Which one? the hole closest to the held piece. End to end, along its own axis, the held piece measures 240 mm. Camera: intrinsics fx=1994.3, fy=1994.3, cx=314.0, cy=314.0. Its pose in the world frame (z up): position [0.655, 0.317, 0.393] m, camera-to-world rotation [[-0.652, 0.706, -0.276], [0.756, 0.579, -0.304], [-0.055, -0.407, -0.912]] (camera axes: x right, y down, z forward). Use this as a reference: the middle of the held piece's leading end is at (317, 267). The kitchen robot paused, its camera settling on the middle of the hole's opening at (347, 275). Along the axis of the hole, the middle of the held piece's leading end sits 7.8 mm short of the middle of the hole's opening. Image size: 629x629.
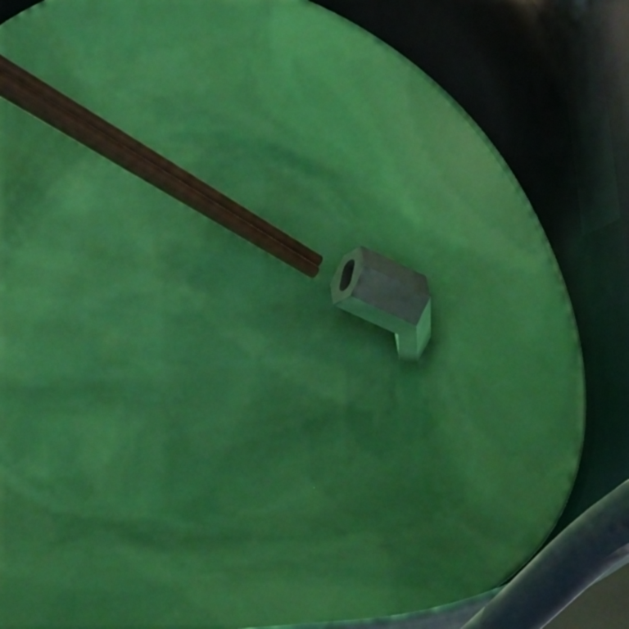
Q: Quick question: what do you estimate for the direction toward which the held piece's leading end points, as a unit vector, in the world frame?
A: [-0.29, 0.77, -0.57]
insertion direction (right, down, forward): [0.83, 0.38, 0.41]
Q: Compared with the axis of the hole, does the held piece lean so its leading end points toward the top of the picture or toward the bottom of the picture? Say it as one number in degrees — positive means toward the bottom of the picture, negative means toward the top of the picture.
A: 6
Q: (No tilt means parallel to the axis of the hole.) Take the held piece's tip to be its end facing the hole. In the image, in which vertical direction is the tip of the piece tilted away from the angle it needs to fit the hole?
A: Down
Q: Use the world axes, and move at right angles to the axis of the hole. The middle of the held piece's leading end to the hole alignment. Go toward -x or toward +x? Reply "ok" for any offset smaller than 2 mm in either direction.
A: ok
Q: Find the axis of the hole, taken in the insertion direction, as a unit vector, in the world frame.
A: [-0.39, 0.72, -0.57]
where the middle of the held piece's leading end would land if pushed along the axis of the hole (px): (340, 278)
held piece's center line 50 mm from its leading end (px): (174, 180)
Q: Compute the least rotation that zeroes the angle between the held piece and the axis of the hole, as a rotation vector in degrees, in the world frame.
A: [-1, 3, 5]
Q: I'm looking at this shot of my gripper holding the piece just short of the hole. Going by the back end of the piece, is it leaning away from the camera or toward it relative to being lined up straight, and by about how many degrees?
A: Away from the camera, 3°
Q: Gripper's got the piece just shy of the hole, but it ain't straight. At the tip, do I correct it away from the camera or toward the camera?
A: Away
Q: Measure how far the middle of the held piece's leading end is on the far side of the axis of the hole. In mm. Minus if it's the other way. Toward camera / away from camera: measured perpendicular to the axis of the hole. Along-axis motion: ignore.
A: 3.4
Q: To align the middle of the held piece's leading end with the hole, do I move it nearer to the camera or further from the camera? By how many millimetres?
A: nearer, 3.4 mm
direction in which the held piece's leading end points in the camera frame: [0.80, 0.47, 0.37]
